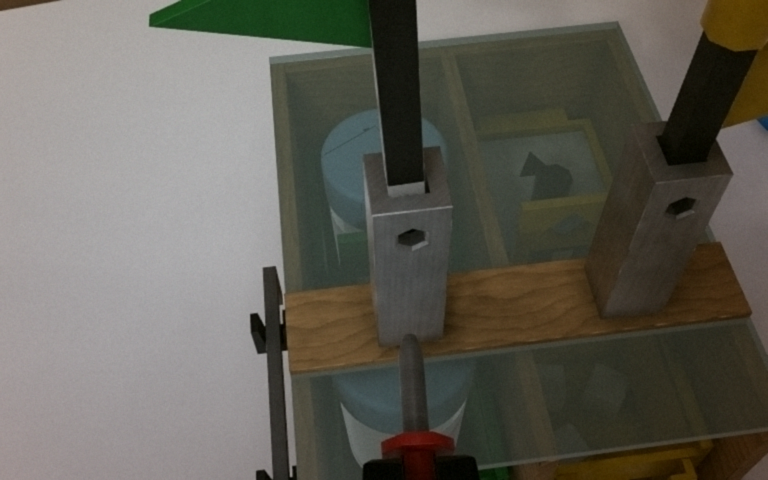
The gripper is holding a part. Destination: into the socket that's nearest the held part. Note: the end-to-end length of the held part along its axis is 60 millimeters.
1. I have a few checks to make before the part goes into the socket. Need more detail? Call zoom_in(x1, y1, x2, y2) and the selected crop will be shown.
zoom_in(240, 180, 540, 480)
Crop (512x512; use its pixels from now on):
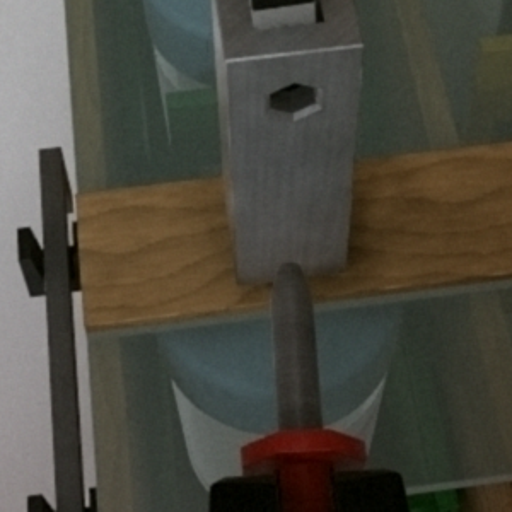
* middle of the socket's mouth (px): x=293, y=101
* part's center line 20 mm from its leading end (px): x=298, y=400
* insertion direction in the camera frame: [-0.13, -0.81, 0.57]
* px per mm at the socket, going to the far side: 3.8
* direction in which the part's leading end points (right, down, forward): [-0.05, -0.83, 0.56]
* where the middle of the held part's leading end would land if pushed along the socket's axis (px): x=266, y=127
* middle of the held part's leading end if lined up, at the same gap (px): x=319, y=242
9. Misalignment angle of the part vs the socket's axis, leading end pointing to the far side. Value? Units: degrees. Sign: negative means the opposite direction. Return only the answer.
0
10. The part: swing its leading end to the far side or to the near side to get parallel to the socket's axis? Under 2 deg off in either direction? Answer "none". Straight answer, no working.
none
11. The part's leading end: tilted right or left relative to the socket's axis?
right
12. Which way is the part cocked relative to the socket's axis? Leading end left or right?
right
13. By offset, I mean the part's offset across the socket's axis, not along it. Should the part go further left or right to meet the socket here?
right
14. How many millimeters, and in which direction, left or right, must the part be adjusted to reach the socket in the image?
5 mm, right
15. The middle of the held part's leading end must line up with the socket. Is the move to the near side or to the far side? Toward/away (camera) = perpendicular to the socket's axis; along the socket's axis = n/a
near side
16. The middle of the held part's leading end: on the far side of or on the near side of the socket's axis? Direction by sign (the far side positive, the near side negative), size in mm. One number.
+5
